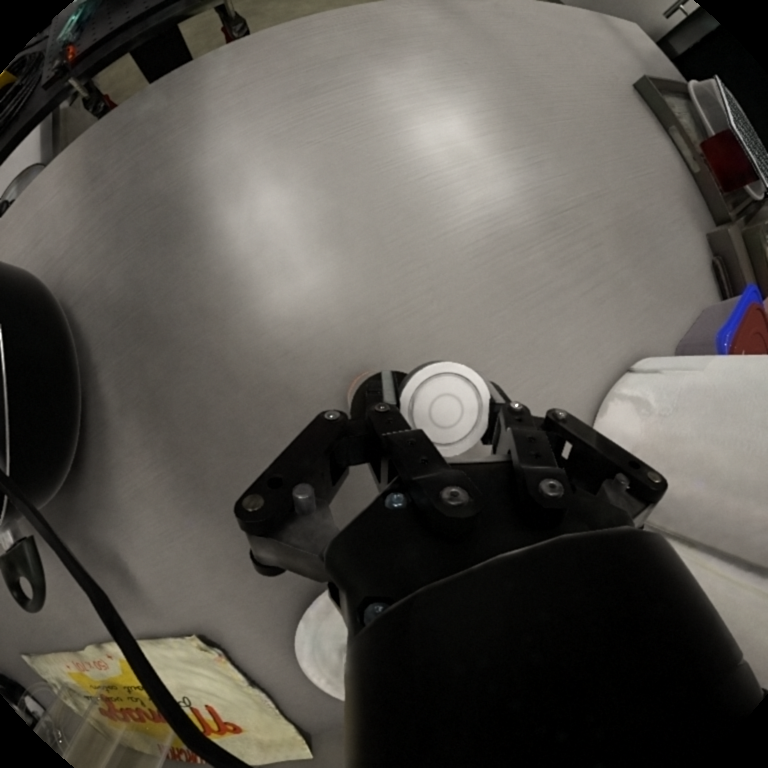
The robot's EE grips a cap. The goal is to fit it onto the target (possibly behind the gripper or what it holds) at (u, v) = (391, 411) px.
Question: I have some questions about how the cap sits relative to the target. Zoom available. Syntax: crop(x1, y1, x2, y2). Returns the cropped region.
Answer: crop(310, 260, 530, 480)
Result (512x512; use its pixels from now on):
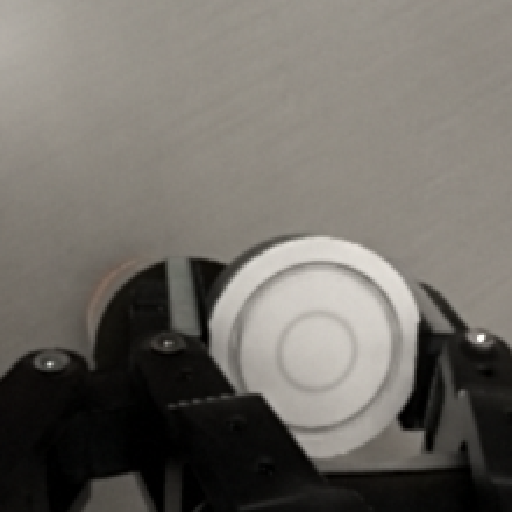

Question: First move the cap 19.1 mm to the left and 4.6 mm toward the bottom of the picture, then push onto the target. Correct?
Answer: Not yet. Tilt the cap's back end 3° to the right and 5° toward the top of the picture, pivoting on its leading end. Then make that move, and slide it straight on.

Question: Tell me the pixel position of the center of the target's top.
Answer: (189, 353)

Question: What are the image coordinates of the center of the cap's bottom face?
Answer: (300, 338)

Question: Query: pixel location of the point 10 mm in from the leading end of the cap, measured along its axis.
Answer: (313, 349)

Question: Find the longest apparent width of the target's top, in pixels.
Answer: 192 px

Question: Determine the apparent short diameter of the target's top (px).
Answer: 186 px

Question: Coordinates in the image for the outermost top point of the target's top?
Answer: (189, 256)

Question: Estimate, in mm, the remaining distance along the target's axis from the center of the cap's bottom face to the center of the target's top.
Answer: Unclear from nearly end-on: about 13 to 30 mm. A side view would help.

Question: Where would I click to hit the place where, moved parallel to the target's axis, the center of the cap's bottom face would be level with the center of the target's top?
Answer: (278, 330)
